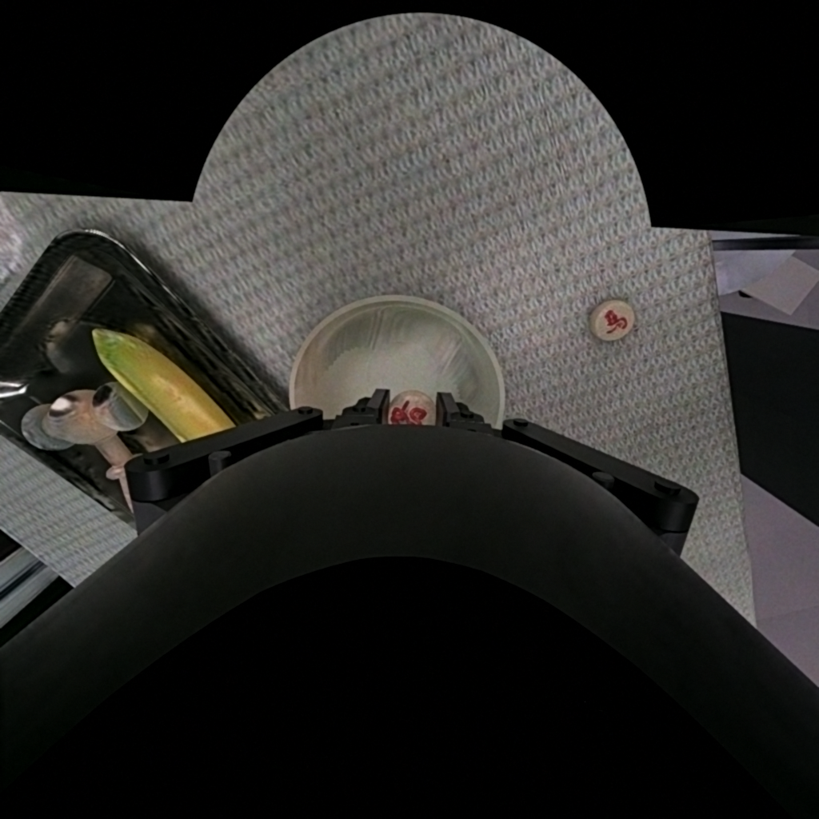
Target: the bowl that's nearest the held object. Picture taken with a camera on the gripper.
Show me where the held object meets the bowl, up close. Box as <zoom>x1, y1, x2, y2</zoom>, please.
<zoom>170, 110, 610, 550</zoom>
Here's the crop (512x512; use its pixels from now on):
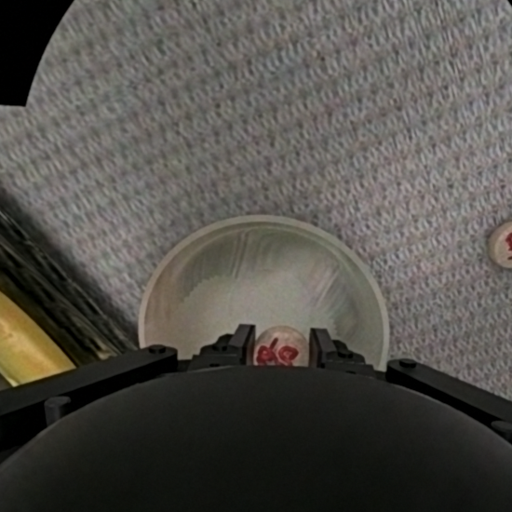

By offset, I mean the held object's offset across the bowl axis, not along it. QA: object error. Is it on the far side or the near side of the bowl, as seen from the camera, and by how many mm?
Near side, 5.9 mm

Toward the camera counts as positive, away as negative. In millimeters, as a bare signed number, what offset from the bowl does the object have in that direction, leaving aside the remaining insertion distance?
5.9

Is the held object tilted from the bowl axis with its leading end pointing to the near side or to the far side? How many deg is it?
4 deg to the far side

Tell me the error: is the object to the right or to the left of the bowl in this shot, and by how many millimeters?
To the right, 8.7 millimeters
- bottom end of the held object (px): (281, 350)
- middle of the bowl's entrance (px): (262, 345)
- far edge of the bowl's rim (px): (252, 441)
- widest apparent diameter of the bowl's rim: 239 px
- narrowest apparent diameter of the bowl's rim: 218 px
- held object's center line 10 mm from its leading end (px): (281, 358)
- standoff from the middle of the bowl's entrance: 15.7 mm
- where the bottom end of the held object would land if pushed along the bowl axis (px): (282, 336)
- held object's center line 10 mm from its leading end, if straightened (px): (280, 360)
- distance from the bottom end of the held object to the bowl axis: 10.6 mm
